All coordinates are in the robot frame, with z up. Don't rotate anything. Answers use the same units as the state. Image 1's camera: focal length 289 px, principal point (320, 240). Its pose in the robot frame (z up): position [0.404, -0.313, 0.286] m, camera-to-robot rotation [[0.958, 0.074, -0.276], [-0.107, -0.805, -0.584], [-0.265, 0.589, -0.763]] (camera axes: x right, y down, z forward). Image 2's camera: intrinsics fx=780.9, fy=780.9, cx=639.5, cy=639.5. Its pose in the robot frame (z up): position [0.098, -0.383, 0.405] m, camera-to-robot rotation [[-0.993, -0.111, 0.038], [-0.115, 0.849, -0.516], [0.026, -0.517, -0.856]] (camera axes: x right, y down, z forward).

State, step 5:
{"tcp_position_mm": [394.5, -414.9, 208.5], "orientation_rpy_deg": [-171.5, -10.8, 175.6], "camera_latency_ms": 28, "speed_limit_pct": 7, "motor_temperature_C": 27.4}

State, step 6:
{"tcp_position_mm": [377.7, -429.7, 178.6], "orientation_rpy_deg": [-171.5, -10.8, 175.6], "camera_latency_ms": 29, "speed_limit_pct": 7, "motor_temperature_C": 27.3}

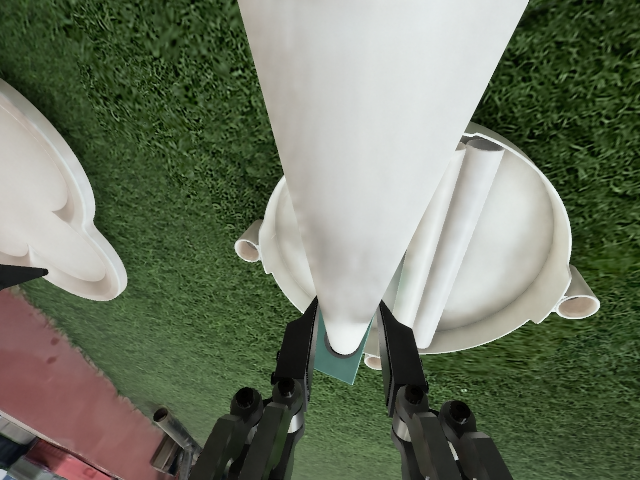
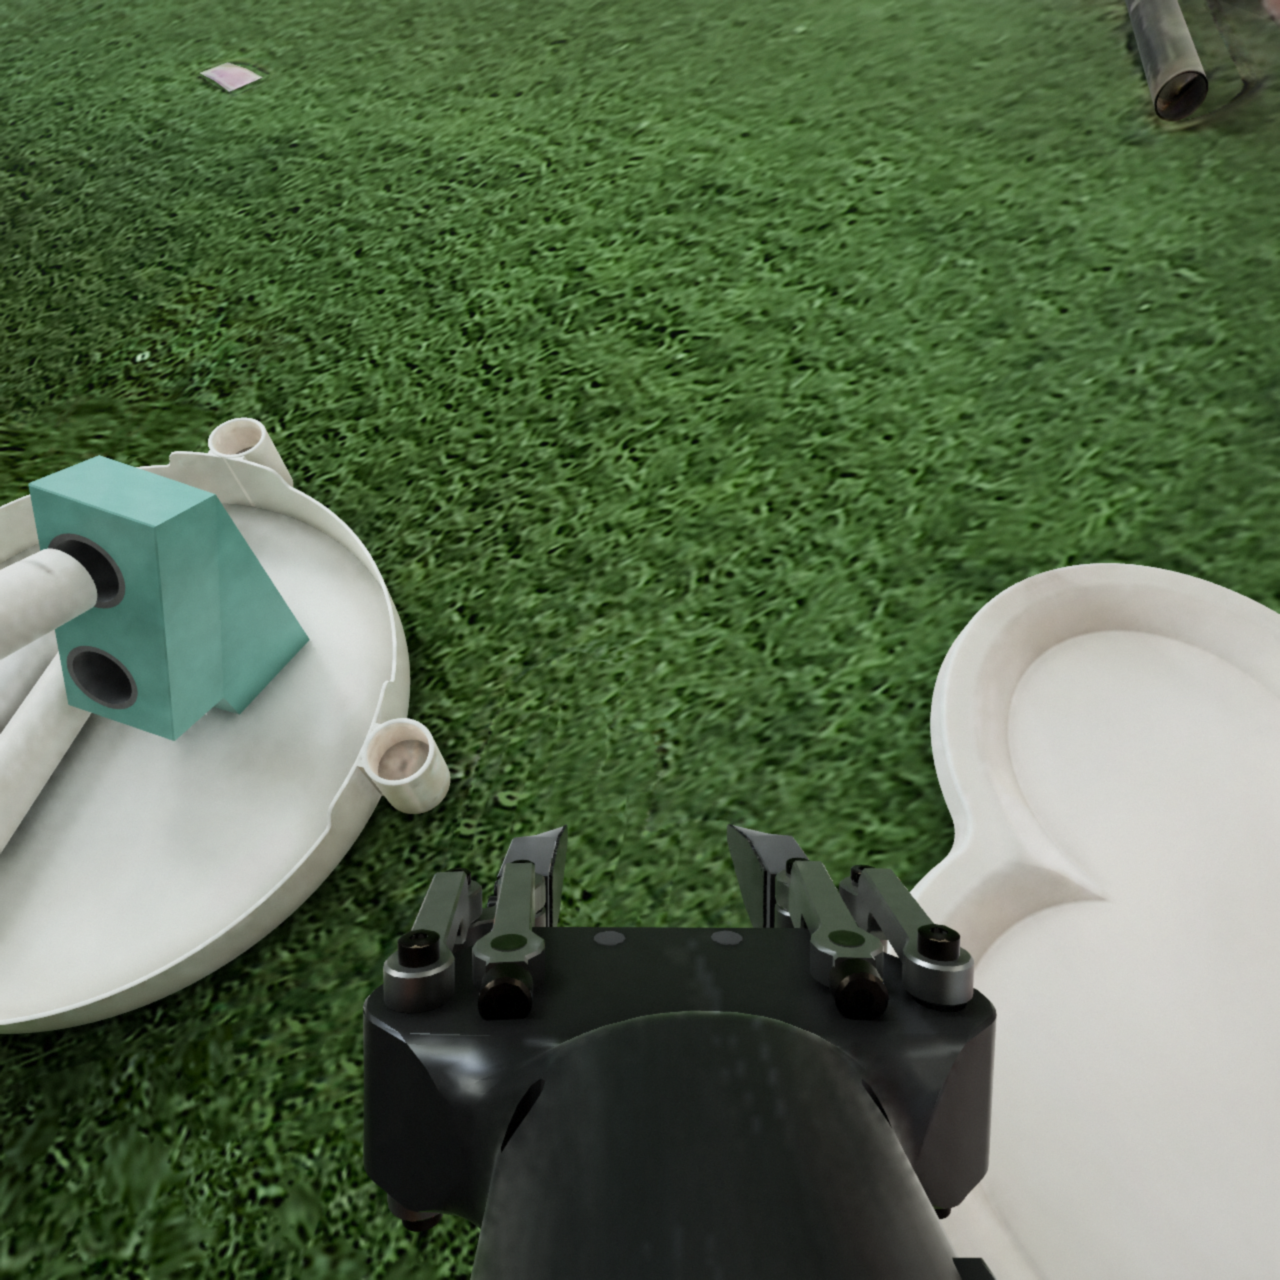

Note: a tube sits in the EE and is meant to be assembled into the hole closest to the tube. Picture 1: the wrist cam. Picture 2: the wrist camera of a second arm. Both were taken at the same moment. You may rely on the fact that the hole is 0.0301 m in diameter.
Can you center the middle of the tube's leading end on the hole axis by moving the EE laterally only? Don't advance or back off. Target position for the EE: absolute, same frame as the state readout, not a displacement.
[375.5, -429.6, 178.8]
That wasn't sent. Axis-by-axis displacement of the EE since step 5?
[-16.8, -14.8, -29.9]
